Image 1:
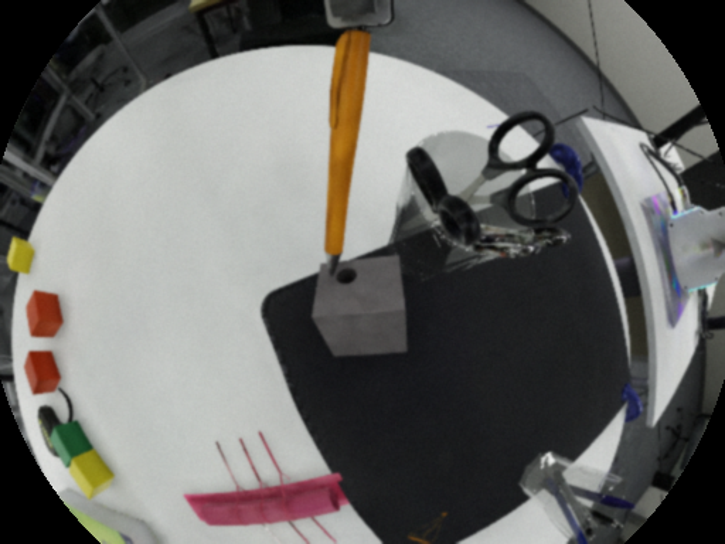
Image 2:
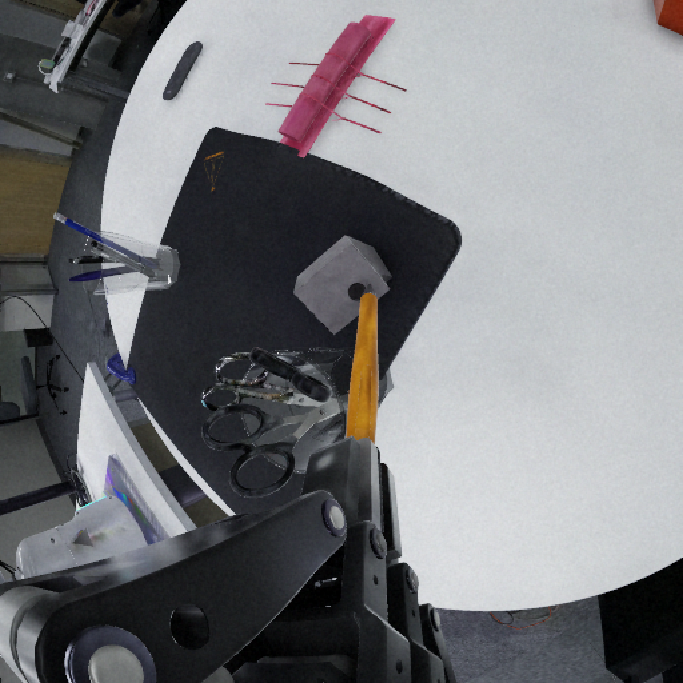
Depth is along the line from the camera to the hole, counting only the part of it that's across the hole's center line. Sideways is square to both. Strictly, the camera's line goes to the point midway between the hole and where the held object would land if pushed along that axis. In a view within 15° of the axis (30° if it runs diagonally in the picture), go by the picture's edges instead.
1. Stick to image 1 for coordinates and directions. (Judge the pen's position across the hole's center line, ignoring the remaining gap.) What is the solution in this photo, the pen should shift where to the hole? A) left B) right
B
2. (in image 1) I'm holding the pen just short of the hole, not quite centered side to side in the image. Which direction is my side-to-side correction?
Rightward.
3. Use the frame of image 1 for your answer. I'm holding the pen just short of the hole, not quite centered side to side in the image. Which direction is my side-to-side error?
Leftward.
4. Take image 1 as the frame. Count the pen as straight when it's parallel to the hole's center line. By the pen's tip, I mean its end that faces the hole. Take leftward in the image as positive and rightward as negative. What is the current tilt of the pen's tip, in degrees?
17°
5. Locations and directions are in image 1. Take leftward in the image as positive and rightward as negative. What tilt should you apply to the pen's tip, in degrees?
-17°
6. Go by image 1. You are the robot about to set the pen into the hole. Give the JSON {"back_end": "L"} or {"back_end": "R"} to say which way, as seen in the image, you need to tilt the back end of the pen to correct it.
{"back_end": "L"}
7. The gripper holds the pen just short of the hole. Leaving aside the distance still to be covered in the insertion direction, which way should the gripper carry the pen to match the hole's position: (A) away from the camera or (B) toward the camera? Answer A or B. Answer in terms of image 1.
B
